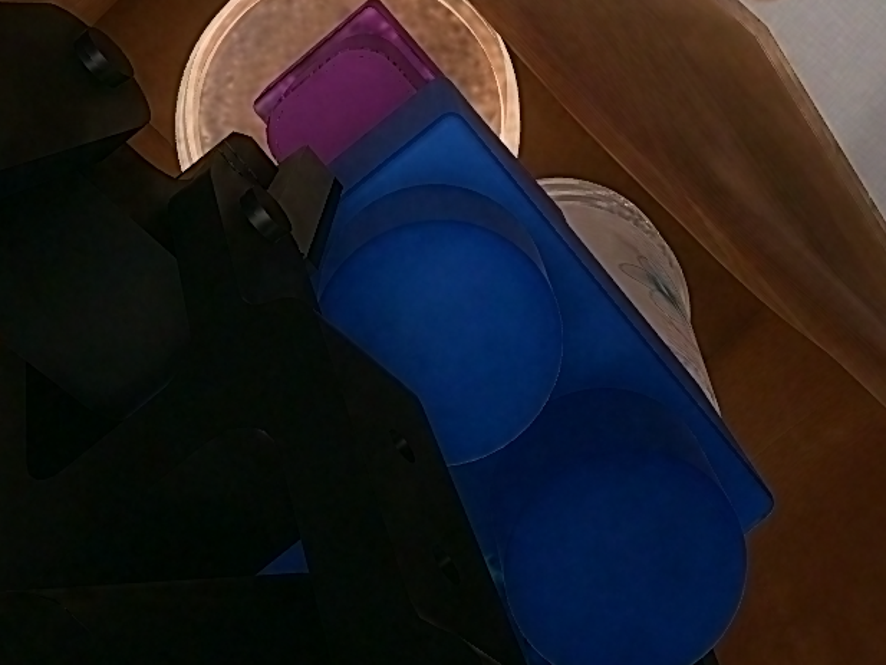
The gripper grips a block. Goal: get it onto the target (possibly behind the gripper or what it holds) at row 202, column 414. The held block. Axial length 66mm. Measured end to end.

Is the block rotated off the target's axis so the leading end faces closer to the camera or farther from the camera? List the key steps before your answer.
Leading end at (411, 369)
10 mm back along its center line: (411, 395)
If it were straight, that would be at (410, 397)
The difference has a component of 1.9 px closer to the camera
At about 6.97 px/mm, that's 1.9 / 6.97 = 0.3 mm
Its tail end leans asin(0.3 / 10) = 2° that way, so its leading end points farther from the camera
Answer: farther
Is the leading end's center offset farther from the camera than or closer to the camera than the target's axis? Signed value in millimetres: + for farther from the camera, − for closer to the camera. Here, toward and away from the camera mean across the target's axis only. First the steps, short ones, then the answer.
Leading end at (411, 369), target at (414, 202)
Gap along the axis ≈ 37.9 mm
Pushed straight on, it lands at (412, 285)
Its miss has a component of 83.5 px farther from the camera
Scale that way ≈ 5.49 px/mm
Offset = 83.5 / 5.49 = 15.2 mm
Answer: 15.2
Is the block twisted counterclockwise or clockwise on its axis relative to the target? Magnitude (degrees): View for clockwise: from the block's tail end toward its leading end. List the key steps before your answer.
Across its leading end, its midline runs from (245, 503) to (577, 235)
Matched to the target, that would run from (248, 507) to (573, 231)
So it's rolled about 1° clockwise
Answer: clockwise, 1 degree
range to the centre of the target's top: 21.1 cm
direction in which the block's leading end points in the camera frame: [-0.07, -0.08, 0.99]
